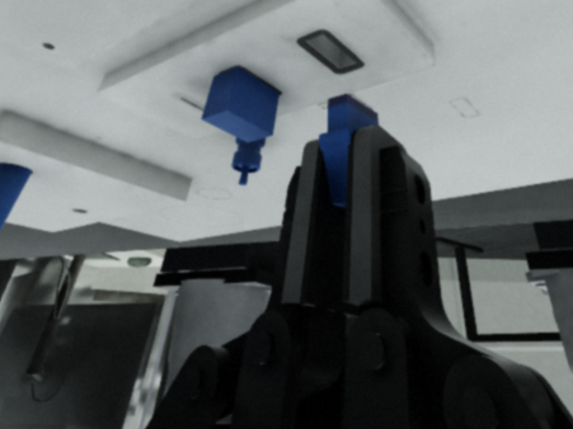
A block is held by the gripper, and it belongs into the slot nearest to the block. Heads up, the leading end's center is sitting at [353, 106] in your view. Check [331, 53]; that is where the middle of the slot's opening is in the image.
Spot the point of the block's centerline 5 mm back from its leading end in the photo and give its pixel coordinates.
[354, 123]
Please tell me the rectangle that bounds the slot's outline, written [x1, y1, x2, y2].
[303, 33, 358, 71]
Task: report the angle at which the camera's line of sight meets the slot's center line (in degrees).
55 degrees
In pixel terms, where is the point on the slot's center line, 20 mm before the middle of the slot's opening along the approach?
[328, 112]
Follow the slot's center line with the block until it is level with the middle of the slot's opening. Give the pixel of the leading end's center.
[354, 60]
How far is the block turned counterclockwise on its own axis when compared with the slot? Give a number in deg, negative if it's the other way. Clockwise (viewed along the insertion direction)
-1
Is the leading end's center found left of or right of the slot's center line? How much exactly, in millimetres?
Right, 7.3 mm
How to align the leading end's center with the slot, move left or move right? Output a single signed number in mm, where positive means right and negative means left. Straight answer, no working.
-7.3
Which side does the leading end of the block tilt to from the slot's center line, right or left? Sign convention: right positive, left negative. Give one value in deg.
-2
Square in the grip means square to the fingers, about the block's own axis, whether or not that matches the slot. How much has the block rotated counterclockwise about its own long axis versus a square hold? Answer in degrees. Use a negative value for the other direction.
0
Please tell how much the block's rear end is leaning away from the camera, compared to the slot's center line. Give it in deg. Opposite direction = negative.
5
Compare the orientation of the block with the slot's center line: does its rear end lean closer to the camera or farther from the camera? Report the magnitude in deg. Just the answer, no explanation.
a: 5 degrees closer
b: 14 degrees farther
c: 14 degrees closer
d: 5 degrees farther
d
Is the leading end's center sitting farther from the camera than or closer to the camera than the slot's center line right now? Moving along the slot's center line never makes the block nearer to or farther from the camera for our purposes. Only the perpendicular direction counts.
Farther
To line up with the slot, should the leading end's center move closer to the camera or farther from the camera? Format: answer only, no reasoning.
Closer
